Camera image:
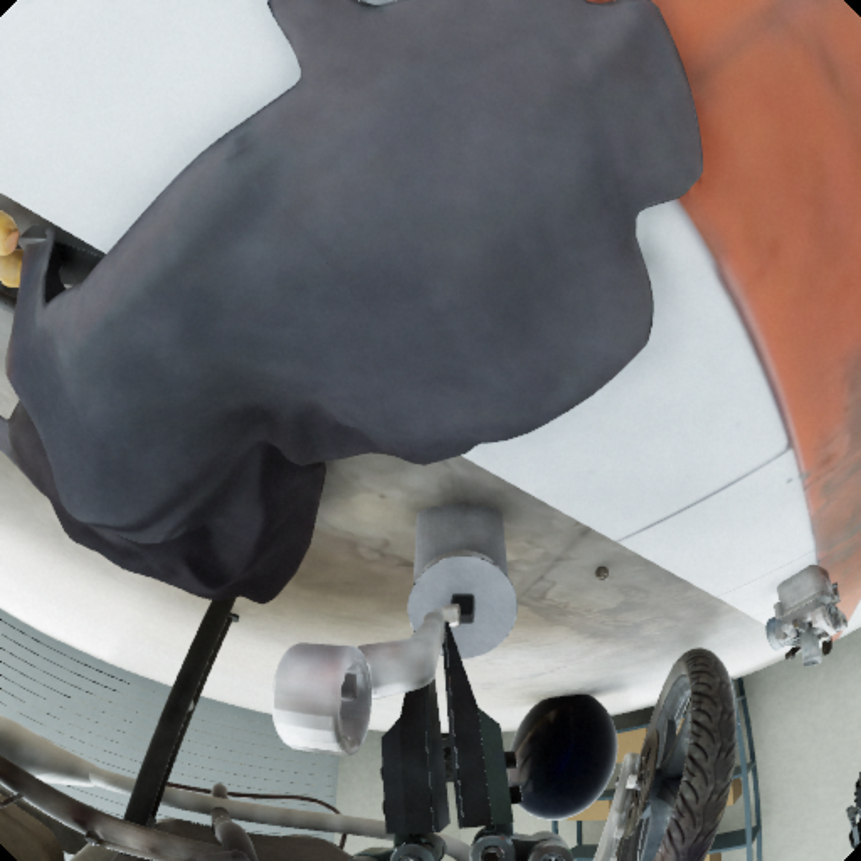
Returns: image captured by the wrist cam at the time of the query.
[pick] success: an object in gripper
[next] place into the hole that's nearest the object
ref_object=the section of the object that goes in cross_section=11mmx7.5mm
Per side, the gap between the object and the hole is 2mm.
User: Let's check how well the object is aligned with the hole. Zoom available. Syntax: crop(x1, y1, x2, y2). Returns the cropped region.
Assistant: crop(370, 520, 540, 690)
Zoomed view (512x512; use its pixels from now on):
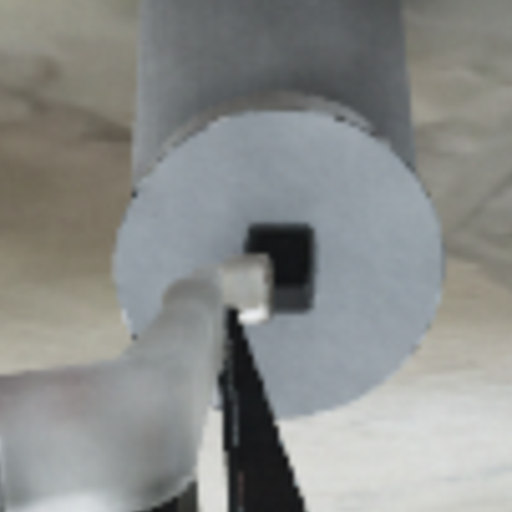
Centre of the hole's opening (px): (280,269)
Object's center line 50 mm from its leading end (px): (248,311)
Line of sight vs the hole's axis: 14°
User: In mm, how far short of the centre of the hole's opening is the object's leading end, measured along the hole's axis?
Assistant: Unclear from nearly end-on: probably 0 to 7 mm. A look from the side would settle it.
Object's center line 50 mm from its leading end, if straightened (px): (250,386)
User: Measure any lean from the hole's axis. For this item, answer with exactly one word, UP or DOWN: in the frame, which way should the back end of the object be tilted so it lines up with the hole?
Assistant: DOWN
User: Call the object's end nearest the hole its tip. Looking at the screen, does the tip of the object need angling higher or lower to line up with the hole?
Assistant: Higher
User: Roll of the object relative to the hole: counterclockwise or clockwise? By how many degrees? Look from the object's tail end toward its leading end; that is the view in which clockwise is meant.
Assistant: Counterclockwise, 4°
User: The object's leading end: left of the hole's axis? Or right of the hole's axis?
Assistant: Left
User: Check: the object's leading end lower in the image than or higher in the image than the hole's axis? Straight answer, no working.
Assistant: Lower
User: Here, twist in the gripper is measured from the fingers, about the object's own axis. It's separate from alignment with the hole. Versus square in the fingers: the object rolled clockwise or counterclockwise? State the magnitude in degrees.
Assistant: Clockwise, 5°
